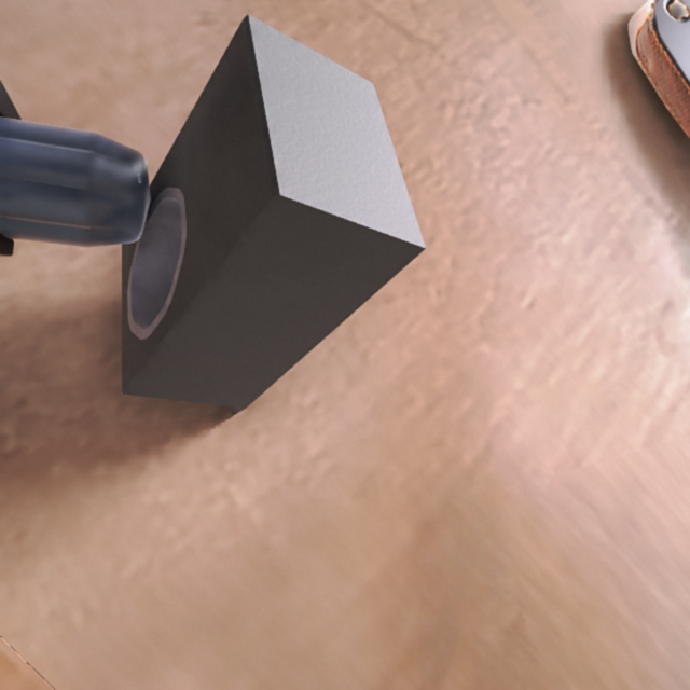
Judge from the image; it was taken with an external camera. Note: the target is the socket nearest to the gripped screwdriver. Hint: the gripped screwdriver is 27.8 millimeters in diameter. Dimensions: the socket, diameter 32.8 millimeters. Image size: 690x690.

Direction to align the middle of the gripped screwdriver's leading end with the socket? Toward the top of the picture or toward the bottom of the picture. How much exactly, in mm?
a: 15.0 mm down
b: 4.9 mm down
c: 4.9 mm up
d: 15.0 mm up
a

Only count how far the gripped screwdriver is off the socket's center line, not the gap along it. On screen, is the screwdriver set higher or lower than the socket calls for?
higher

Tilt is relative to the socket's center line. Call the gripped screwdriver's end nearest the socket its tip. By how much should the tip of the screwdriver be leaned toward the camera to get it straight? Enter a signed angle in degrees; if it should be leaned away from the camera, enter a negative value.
-13°

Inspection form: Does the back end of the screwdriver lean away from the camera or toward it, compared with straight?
The back end leans 13° away from the camera.

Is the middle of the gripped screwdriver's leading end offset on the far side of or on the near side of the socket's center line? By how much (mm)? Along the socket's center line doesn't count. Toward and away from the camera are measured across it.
8.8 mm to the far side

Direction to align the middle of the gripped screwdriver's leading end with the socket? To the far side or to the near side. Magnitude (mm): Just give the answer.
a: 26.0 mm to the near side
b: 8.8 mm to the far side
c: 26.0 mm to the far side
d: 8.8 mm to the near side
d

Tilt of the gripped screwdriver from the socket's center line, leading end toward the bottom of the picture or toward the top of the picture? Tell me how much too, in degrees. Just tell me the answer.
9 degrees up

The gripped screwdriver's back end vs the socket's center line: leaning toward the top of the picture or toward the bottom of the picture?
Down
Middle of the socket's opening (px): (154, 262)
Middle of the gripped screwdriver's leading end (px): (150, 199)
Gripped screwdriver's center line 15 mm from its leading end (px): (87, 190)
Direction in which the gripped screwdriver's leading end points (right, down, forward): [0.93, 0.06, 0.37]
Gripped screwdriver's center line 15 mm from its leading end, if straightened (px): (89, 180)
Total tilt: 16 degrees
